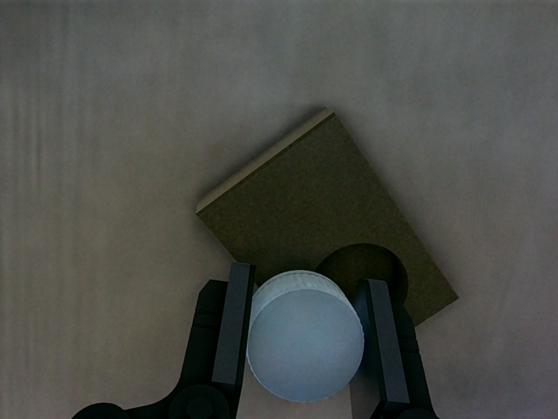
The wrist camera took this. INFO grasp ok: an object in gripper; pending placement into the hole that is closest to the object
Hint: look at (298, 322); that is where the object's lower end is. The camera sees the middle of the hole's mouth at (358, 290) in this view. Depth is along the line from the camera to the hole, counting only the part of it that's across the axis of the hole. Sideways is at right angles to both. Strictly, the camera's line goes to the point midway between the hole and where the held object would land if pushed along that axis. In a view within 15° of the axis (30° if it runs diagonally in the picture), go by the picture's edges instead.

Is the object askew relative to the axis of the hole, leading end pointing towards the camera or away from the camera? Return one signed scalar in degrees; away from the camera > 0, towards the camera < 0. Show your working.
If it were straight, the object would be seen about 32° from end-on
It's seen about 20° from end-on
Its back end leans 32 - 20 = 12° towards the camera, so its leading end points away from the camera
So: 12
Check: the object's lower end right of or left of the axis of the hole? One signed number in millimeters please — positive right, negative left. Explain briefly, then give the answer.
Leading end at (298, 322), hole at (358, 290)
Gap along the axis ≈ 16.5 mm
Pushed straight in, it lands at (292, 294)
Its miss has a component of 64.1 px left
Scale that way ≈ 3.12 px/mm
Offset = 64.1 / 3.12 = 20.5 mm
So: -20.5
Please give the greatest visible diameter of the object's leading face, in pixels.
107 px
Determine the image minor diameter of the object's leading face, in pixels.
103 px
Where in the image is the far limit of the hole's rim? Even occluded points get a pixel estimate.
(373, 330)
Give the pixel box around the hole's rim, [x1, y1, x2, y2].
[309, 243, 408, 334]
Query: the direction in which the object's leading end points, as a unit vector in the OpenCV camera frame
[-0.06, -0.10, 0.99]
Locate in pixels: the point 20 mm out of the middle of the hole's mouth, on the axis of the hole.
(376, 323)
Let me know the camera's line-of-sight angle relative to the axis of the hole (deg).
31°
